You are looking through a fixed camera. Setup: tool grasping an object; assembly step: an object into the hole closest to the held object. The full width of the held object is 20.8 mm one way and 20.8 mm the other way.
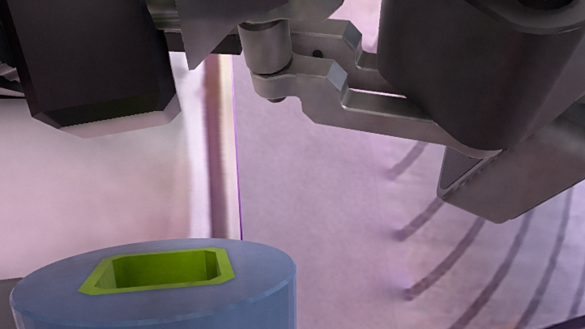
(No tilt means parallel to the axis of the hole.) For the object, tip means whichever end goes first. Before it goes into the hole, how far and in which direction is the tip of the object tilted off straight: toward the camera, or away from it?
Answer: 5° toward the camera
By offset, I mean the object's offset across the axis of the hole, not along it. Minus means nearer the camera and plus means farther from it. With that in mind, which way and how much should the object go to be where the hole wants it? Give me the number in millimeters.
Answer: +4 mm
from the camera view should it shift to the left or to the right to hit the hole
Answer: to the right
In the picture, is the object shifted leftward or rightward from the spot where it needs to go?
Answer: It's shifted leftward.
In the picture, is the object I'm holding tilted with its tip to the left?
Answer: No
